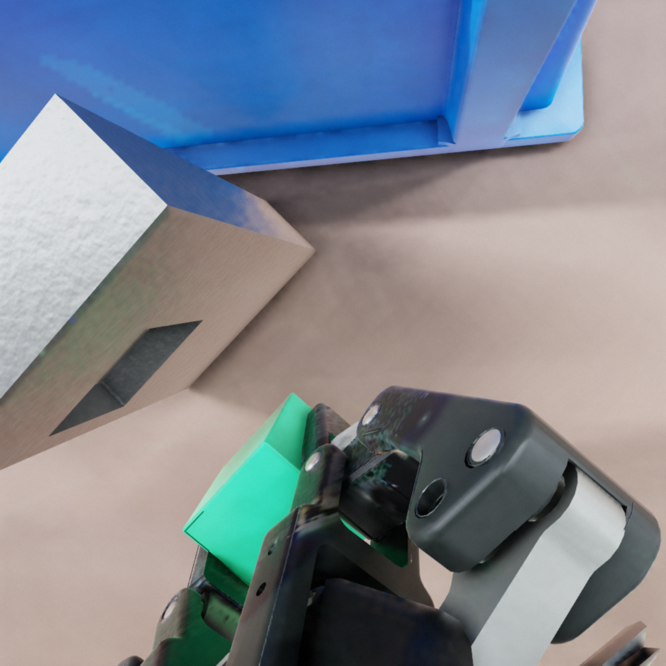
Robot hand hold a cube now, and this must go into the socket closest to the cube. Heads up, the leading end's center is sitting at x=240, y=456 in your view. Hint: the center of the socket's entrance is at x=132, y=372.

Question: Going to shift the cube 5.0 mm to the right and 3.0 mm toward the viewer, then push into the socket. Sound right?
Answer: Not yet. That move goes the wrong way. Swing the cube's tail end 5° to the left and 6° toward the viewer, pivoting on its leading end. Twist it 6° clockwise, as seen from its tail end. Shift the cube 5.0 mm to the left and 3.0 mm toward the viewer. Then guide it straight in.
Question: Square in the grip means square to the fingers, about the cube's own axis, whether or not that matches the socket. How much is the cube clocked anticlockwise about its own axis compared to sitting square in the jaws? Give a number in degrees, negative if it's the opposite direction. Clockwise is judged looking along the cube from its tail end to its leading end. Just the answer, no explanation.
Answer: 6
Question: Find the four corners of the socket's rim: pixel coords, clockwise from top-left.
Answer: x=144, y=329, x=203, y=319, x=124, y=406, x=47, y=437
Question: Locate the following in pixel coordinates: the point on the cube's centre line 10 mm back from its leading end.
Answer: x=267, y=479
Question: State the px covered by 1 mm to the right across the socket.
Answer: 3.8
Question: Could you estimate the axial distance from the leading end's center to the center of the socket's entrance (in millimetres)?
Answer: 37.1
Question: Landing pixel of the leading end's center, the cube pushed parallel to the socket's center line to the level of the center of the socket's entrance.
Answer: x=148, y=362
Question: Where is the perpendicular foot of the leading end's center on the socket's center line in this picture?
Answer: x=227, y=469
